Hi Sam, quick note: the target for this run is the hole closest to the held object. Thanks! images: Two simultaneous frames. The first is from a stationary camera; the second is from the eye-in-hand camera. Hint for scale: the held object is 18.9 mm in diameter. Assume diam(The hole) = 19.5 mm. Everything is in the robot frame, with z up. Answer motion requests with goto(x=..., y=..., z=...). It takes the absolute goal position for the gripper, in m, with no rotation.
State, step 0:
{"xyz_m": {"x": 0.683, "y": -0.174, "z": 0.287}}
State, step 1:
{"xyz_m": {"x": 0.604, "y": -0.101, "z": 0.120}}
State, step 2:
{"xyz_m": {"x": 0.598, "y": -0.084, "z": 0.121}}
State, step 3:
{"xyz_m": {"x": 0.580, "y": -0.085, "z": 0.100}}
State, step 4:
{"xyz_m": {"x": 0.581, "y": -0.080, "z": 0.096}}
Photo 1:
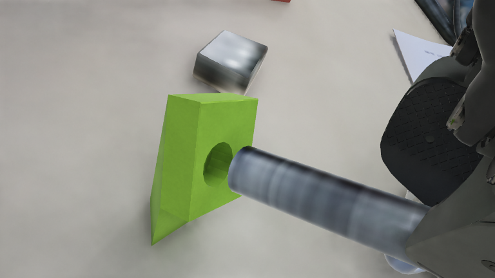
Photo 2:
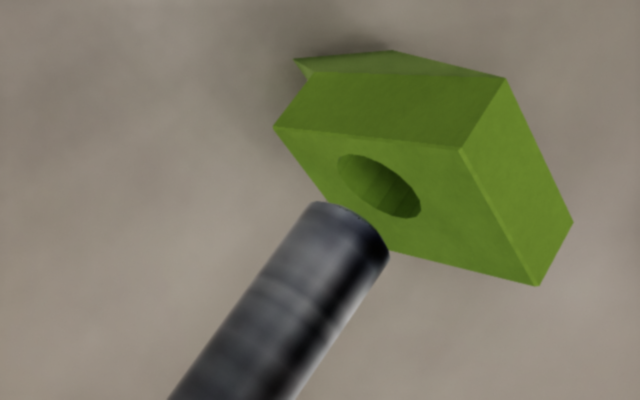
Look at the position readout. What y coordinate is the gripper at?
-0.080
